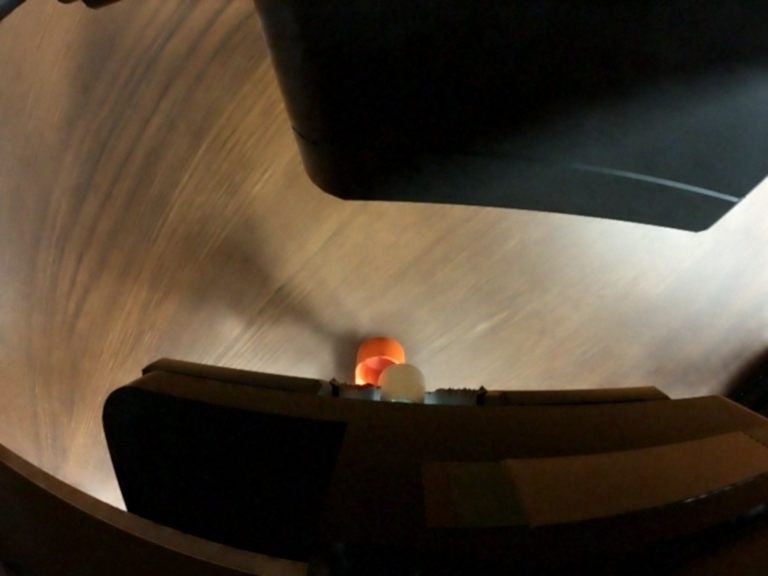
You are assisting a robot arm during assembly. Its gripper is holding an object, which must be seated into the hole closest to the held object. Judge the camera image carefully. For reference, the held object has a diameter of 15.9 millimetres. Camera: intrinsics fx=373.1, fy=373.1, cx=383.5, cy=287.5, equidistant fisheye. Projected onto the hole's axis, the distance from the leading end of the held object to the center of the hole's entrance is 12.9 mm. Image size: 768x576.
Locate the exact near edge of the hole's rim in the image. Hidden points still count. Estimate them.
[379, 357]

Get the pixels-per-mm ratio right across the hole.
2.7

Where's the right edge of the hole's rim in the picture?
[401, 373]

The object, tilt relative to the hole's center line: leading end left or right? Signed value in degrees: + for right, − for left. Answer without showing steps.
1.6

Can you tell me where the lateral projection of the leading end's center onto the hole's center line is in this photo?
[379, 398]

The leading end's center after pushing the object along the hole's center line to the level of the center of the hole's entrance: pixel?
[401, 357]

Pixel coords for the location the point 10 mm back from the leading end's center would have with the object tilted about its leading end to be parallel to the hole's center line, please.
[402, 405]

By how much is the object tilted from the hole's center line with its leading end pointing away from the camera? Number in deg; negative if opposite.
14.3

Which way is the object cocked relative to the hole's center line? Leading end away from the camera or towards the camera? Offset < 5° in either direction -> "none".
Away

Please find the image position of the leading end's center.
[401, 382]

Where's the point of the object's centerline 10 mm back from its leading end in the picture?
[401, 399]

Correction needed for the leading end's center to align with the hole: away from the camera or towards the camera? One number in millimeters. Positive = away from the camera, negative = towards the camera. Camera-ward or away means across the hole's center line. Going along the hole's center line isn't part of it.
8.4

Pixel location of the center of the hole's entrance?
[380, 373]

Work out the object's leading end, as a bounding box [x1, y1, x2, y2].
[378, 362, 425, 401]

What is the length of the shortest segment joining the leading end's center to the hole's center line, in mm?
11.4 mm
